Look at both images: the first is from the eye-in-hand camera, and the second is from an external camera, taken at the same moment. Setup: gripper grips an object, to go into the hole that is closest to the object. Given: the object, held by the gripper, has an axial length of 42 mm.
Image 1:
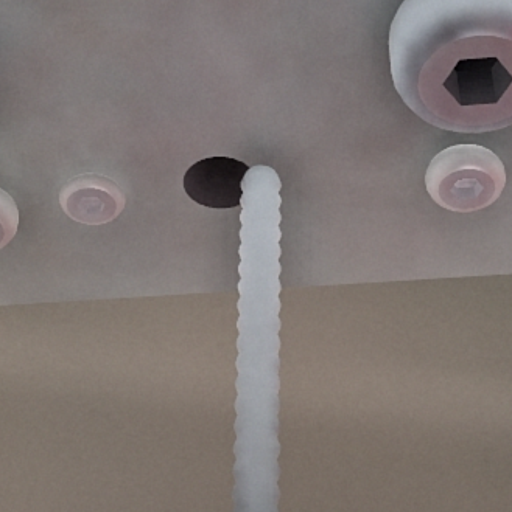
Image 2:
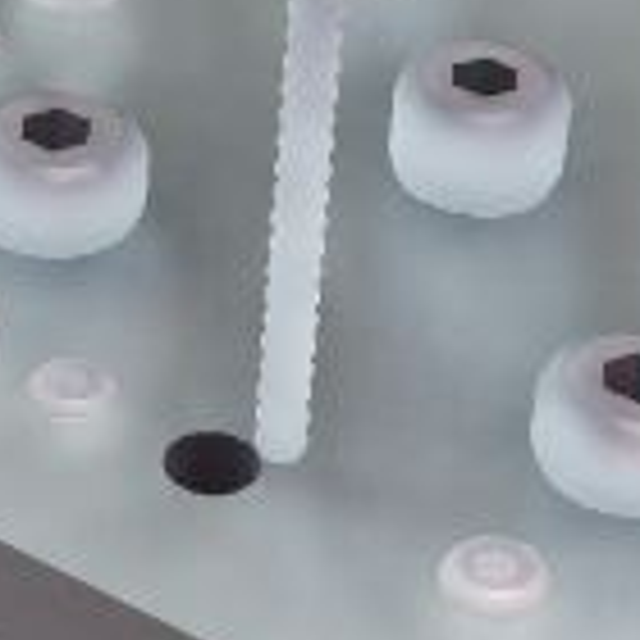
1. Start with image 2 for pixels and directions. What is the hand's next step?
Move the object 4.1 mm left. Then guide it straight in.
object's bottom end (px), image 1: [261, 177]
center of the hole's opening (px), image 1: [220, 182]
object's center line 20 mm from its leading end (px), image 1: [258, 370]
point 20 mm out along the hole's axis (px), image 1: [213, 375]
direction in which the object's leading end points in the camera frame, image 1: [-0.01, -0.63, 0.77]
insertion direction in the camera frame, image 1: [-0.02, -0.65, 0.76]
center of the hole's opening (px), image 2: [212, 463]
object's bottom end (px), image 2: [279, 449]
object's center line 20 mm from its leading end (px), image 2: [301, 186]
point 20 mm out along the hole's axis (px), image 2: [228, 205]
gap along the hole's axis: 1.6 mm
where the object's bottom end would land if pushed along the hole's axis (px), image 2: [278, 469]
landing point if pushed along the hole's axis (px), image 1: [261, 163]
